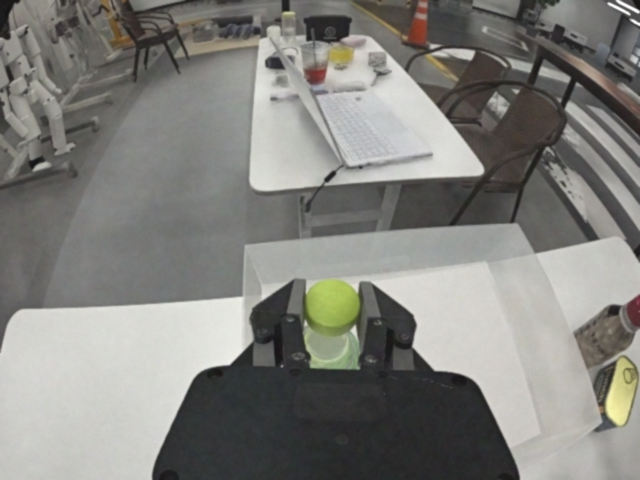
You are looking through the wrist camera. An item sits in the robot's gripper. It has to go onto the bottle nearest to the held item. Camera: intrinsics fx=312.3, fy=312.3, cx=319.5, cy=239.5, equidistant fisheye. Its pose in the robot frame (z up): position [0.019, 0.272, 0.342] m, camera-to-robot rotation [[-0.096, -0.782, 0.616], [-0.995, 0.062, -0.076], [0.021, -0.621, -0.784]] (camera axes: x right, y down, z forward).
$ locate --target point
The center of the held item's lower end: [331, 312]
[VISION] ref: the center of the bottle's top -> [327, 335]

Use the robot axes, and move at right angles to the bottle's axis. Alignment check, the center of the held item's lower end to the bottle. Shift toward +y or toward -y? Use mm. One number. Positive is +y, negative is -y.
+1.3
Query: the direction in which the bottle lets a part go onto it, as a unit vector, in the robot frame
[0.00, 0.00, -1.00]
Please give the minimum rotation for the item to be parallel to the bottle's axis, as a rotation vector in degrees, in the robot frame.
[0, -1, 0]
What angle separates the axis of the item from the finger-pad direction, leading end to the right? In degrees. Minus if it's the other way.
0
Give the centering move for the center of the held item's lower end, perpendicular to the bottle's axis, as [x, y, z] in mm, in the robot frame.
[-2.6, 1.3, 0.0]
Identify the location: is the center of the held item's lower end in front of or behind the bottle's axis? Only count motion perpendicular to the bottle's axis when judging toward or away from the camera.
behind
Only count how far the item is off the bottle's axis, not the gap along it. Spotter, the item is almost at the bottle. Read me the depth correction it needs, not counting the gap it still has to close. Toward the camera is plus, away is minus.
+2.9 mm
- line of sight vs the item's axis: 26 degrees
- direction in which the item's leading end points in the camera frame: [-0.02, 0.63, 0.78]
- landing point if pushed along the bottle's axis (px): [328, 331]
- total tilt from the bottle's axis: 1 degree
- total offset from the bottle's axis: 2.9 mm
